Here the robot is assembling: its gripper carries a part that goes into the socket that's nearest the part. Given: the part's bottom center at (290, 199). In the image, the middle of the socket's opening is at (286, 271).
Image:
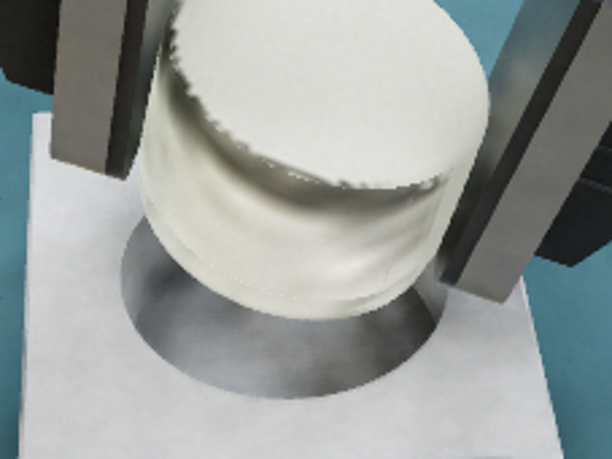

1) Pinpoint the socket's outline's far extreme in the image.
(285, 159)
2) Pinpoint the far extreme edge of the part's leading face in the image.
(292, 91)
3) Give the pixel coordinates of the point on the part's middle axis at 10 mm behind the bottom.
(312, 129)
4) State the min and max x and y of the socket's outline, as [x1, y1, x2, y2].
[120, 160, 448, 398]
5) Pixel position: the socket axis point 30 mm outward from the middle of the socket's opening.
(284, 22)
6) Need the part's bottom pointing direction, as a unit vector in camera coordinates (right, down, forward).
[-0.28, 0.49, 0.83]
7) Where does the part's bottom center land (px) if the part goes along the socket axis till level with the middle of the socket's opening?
(290, 243)
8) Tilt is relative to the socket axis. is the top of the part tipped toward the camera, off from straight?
yes
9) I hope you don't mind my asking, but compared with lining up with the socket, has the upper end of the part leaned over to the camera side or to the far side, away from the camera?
Camera side
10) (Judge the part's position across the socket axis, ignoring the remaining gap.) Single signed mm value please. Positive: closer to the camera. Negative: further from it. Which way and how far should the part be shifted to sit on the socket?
4.0
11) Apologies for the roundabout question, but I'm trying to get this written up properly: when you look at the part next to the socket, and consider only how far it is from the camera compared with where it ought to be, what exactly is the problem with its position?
It's too far from the camera
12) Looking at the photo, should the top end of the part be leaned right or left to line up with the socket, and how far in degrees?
Left, 12°
